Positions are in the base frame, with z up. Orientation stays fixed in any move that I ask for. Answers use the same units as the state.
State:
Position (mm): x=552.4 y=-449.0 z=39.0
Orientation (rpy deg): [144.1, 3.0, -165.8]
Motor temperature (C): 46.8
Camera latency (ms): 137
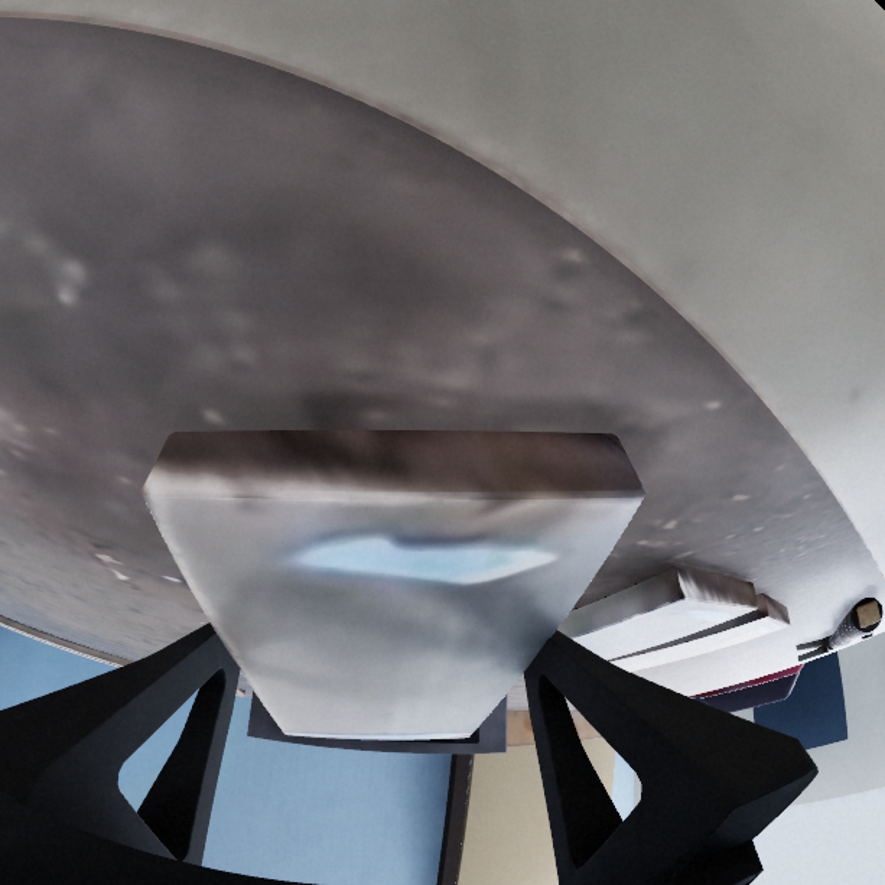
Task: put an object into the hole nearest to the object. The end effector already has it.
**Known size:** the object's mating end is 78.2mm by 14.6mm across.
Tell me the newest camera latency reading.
137 ms
